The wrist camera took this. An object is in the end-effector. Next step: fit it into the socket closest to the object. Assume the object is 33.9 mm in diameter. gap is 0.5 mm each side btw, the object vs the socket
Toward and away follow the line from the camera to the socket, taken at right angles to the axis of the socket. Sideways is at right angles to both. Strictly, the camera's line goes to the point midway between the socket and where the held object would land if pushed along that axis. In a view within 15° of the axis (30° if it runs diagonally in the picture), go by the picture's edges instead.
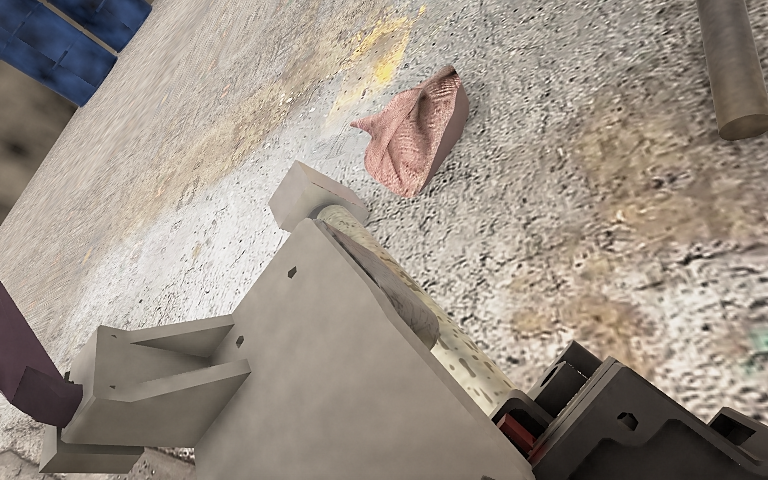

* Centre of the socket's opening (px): (324,220)
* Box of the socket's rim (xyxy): [306, 204, 342, 235]
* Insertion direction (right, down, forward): [-0.43, -0.55, 0.72]
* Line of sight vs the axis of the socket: 37°
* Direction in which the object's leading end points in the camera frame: [-0.37, -0.37, 0.85]
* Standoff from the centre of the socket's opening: 11 mm
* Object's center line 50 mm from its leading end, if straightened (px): (353,252)
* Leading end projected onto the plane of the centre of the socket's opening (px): (329,216)
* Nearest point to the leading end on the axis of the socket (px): (328,226)

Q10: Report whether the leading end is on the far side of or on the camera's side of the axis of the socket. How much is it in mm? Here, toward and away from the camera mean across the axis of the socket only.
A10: Camera's side, 1 mm

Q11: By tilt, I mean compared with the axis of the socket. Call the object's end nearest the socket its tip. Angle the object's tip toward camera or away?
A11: toward

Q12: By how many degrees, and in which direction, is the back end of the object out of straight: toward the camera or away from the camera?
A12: 13°, toward the camera
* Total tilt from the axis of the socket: 13°
